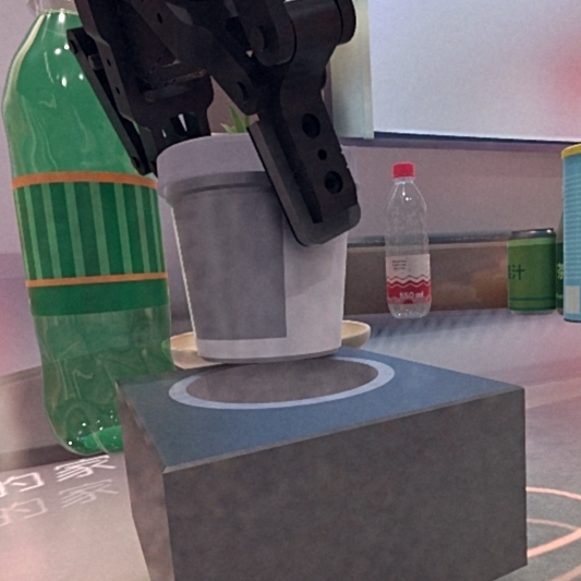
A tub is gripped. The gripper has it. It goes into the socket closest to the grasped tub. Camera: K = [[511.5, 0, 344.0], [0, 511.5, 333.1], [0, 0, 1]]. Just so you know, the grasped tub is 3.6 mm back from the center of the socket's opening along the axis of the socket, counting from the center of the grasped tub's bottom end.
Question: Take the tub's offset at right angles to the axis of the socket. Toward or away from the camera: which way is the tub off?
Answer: Away from the camera
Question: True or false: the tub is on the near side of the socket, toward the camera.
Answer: False
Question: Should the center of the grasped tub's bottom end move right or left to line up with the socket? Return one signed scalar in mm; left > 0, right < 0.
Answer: -4
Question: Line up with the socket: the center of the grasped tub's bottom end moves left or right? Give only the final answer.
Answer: Right
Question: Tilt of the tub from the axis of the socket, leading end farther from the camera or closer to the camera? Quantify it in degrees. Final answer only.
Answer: 2.8° closer
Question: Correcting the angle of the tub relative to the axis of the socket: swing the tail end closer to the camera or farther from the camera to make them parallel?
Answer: Closer
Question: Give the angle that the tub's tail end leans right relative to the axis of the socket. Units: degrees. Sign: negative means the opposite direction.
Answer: 1.1
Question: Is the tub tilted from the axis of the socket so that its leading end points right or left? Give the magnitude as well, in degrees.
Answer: 1.1° left
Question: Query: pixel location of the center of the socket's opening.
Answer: (284, 377)
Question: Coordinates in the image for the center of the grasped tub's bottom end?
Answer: (271, 353)
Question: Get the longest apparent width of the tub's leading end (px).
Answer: 140
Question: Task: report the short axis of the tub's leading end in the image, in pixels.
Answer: 16
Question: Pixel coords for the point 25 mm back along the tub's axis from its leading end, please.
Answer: (266, 285)
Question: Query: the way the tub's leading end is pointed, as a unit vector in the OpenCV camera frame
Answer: [0.05, 1.00, 0.08]
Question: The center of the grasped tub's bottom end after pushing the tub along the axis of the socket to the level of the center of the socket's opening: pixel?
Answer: (271, 363)
